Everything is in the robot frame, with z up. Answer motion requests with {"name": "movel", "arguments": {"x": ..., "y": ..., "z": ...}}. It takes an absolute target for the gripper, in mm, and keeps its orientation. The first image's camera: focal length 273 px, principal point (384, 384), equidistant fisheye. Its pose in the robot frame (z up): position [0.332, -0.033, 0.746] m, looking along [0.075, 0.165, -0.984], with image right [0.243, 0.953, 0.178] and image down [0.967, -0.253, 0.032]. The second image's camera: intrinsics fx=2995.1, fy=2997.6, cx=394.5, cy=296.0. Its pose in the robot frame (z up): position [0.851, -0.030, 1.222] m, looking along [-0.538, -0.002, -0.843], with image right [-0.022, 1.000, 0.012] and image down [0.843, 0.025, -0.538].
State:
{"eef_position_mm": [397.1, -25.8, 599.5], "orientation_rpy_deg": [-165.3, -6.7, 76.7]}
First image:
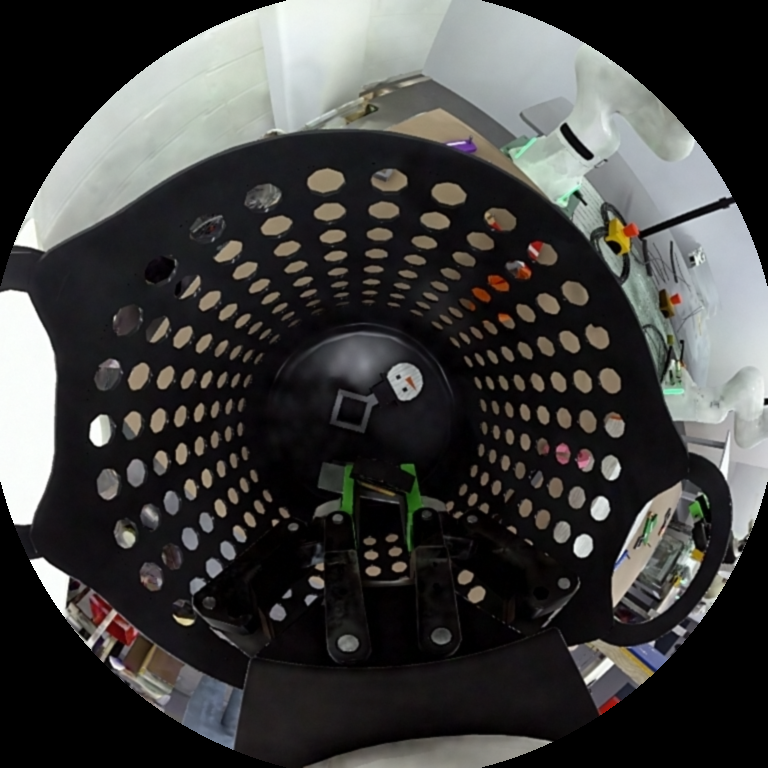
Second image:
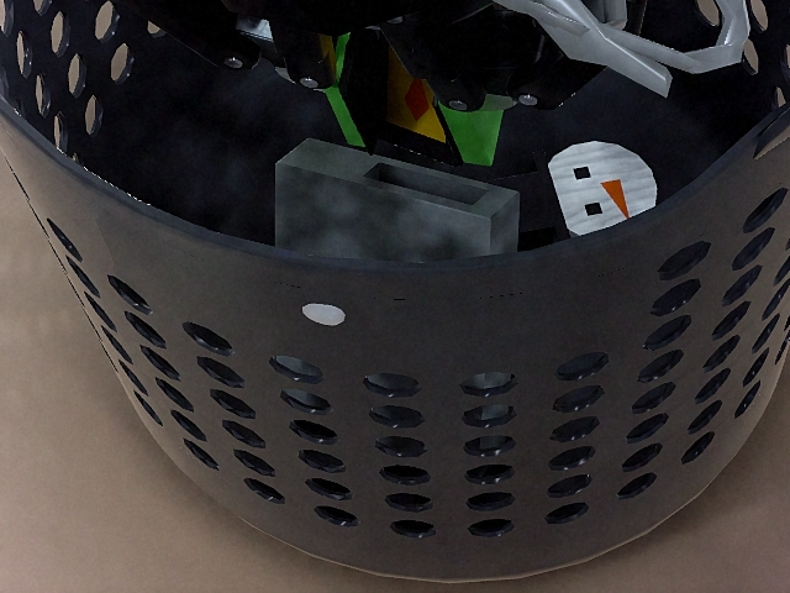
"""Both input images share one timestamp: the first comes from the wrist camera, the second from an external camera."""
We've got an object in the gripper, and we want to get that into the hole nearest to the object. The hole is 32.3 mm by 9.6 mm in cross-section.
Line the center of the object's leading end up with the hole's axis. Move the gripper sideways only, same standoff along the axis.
{"name": "movel", "arguments": {"x": 397.0, "y": -25.2, "z": 599.5}}

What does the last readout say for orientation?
[-165.3, -6.7, 76.7]

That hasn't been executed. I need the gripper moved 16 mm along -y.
{"name": "movel", "arguments": {"x": 397.1, "y": -41.8, "z": 599.5}}
